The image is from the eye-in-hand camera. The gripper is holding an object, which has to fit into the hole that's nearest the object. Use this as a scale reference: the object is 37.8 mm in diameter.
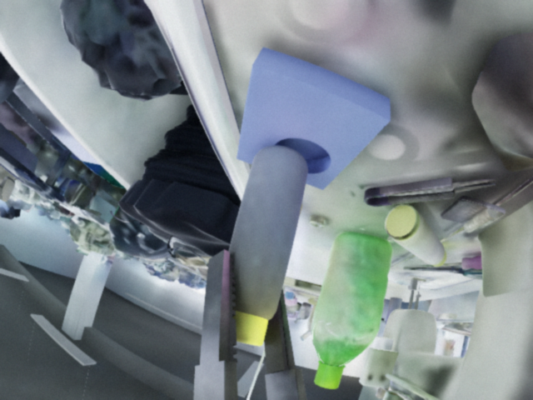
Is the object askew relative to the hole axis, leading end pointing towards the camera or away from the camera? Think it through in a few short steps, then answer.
If it were straight, the object would be seen about 59° from end-on
It's seen about 50° from end-on
Its tail end leans 59 - 50 = 9° towards the camera, so its leading end points away from the camera
Answer: Away
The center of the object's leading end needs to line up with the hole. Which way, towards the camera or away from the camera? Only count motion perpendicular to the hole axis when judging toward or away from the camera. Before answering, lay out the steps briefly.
Leading end at [281, 163], hole at [301, 157]
Gap along the axis ≈ 4.9 mm
Pushed straight in, it lands at [283, 157]
Its miss has a component of 5.6 px away from the camera
Scale that way ≈ 0.79 px/mm
Offset = 5.6 / 0.79 = 7.1 mm
Answer: Towards
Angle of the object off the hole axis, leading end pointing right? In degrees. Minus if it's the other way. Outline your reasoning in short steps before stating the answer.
Leading end at [281, 163]
50 mm back along its center line: [265, 228]
If it were straight, that would be at [259, 231]
The difference has a component of 4.9 px right
At about 1.68 px/mm, that's 4.9 / 1.68 = 2.9 mm
Its tail end leans asin(2.9 / 50) = 3° that way, so its leading end points left
Answer: -3
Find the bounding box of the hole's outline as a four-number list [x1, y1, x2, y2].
[272, 138, 331, 173]
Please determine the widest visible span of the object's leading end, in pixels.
53
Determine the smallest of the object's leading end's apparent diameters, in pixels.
34
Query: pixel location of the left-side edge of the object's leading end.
[255, 157]
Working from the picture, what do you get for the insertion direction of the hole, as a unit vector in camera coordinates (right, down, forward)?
[0.28, -0.88, 0.38]
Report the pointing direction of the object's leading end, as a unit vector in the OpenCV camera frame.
[0.21, -0.83, 0.52]
